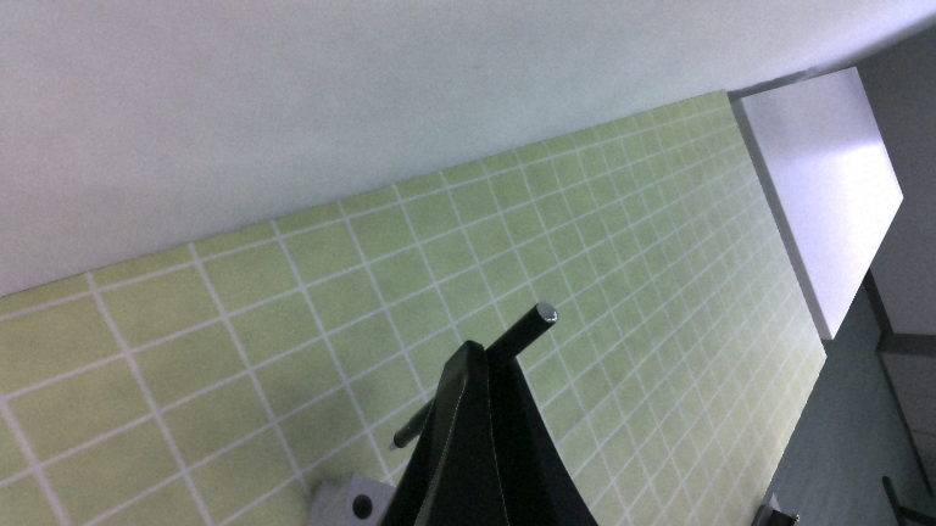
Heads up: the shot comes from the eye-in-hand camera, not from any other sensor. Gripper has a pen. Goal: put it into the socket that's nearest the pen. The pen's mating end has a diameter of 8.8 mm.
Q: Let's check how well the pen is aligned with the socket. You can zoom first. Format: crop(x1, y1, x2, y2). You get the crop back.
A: crop(310, 376, 460, 526)
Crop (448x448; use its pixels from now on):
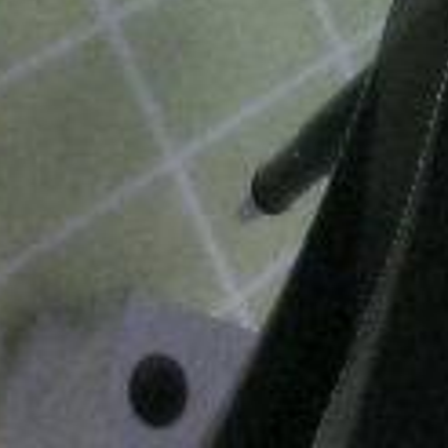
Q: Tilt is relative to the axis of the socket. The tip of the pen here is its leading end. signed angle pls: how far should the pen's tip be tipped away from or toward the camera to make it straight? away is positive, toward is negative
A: -23.8°
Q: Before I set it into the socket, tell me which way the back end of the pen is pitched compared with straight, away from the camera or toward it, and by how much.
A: Toward the camera by 23.8°
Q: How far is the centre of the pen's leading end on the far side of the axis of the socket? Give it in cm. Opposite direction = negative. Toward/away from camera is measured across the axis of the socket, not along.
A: 1.7
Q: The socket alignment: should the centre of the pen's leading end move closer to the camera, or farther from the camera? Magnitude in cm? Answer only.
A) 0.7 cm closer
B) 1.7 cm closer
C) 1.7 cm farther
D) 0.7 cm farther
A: B
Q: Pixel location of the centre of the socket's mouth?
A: (159, 390)
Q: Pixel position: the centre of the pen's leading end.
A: (243, 214)
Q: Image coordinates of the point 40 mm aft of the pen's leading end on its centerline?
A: (331, 137)
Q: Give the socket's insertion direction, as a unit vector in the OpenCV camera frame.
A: [-0.59, 0.80, 0.14]
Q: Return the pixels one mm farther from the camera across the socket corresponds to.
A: 6.2
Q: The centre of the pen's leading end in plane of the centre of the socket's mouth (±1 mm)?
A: no
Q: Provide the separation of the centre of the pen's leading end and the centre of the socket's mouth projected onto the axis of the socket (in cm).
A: 2.0 cm
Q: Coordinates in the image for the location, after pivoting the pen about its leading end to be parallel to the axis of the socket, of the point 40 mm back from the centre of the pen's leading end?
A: (364, 59)
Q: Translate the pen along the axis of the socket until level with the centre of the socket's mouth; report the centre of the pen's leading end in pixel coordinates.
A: (187, 286)
